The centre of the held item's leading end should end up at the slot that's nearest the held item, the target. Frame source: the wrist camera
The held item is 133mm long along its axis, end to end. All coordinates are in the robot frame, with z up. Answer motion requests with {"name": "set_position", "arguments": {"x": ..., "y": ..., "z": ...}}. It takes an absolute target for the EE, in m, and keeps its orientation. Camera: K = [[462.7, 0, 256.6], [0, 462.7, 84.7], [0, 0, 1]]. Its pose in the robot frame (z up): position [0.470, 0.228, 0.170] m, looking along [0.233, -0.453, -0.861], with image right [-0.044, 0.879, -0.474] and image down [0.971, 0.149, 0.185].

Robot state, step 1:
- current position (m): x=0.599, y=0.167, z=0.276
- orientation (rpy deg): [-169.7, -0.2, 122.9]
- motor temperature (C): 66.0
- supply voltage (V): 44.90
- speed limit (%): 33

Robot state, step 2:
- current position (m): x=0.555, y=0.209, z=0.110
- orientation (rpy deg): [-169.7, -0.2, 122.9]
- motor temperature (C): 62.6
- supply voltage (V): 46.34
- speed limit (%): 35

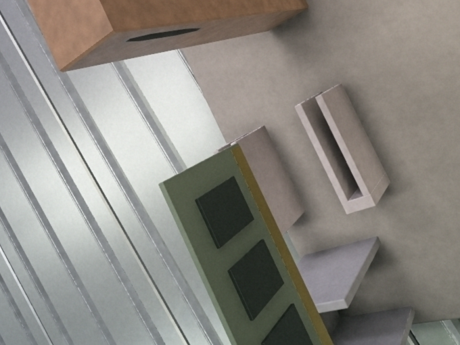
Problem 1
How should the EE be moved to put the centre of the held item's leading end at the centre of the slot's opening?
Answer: {"name": "set_position", "arguments": {"x": 0.533, "y": 0.188, "z": 0.095}}
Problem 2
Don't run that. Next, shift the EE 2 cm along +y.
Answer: {"name": "set_position", "arguments": {"x": 0.555, "y": 0.229, "z": 0.110}}
